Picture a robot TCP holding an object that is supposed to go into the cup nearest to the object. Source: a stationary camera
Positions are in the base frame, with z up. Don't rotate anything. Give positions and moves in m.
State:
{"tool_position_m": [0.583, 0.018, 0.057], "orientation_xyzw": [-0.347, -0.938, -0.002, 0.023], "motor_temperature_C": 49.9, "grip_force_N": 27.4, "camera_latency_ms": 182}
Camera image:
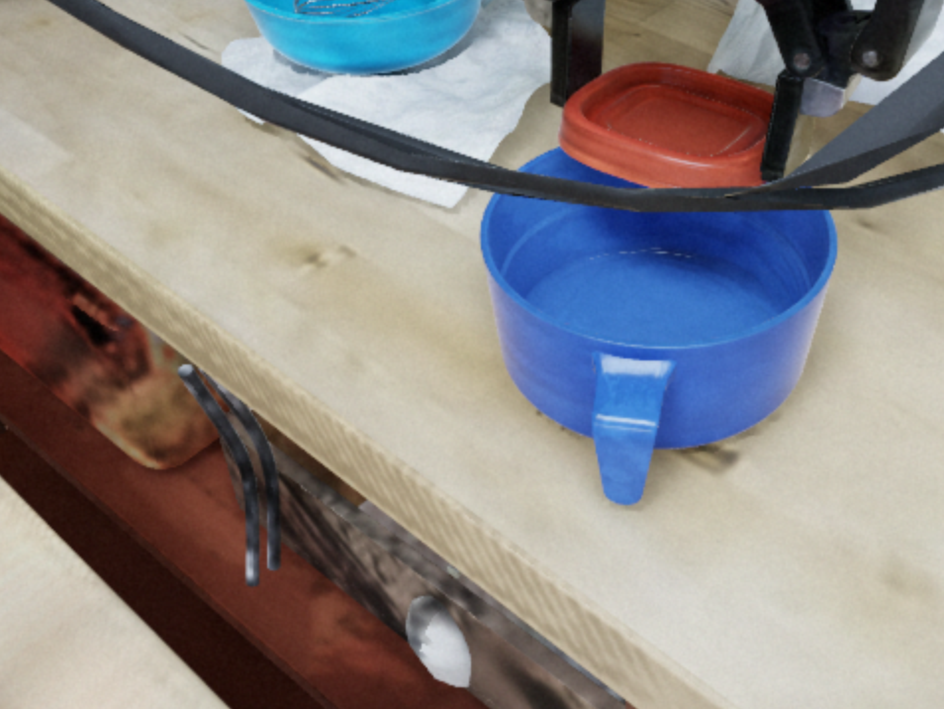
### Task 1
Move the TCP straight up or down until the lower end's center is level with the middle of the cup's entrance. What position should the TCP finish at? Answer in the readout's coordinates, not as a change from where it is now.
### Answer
[0.583, 0.018, 0.048]
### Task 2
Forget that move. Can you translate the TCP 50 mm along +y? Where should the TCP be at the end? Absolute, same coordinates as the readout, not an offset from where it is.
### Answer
[0.583, 0.068, 0.057]
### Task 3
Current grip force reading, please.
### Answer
27.4 N
